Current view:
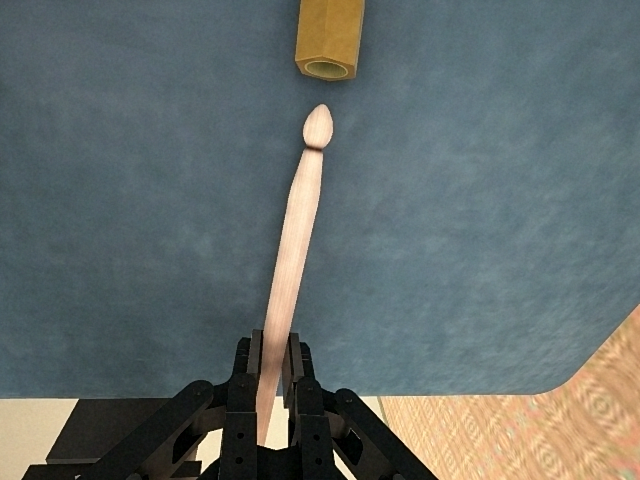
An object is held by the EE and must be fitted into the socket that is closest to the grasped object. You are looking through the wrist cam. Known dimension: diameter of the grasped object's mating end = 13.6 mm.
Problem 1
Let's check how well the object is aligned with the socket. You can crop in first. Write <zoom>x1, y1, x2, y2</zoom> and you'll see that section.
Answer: <zoom>220, 10, 440, 230</zoom>
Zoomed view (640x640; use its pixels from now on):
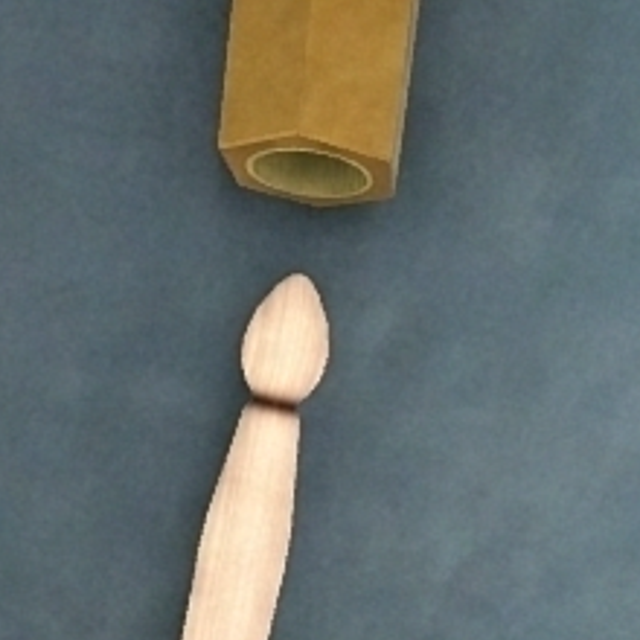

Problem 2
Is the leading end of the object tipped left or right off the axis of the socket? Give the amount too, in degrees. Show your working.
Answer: Leading end at [301, 273]
50 mm back along its center line: [240, 580]
If it were straight, that would be at [264, 593]
The difference has a component of 25.7 px left
At about 5.93 px/mm, that's 25.7 / 5.93 = 4.3 mm
Its tail end leans asin(4.3 / 50) = 5° that way, so its leading end points right
Answer: 5 deg right

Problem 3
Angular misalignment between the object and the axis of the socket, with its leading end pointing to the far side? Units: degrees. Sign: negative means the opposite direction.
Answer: -10

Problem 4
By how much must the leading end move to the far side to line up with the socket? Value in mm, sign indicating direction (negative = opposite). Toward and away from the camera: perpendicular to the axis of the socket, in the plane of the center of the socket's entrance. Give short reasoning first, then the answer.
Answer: Leading end at [301, 273], socket at [309, 174]
Gap along the axis ≈ 16.9 mm
Pushed straight in, it lands at [314, 156]
Its miss has a component of 18.2 px to the near side
Scale that way ≈ 2.41 px/mm
Offset = 18.2 / 2.41 = 7.6 mm
Answer: +7.6

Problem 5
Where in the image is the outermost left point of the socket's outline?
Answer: [251, 166]

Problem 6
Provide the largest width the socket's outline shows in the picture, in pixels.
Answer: 116

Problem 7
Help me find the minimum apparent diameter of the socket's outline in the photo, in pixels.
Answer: 42

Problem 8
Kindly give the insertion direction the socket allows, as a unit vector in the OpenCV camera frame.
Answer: [0.12, -0.98, -0.17]

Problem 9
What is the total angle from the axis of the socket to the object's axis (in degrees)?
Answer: 11
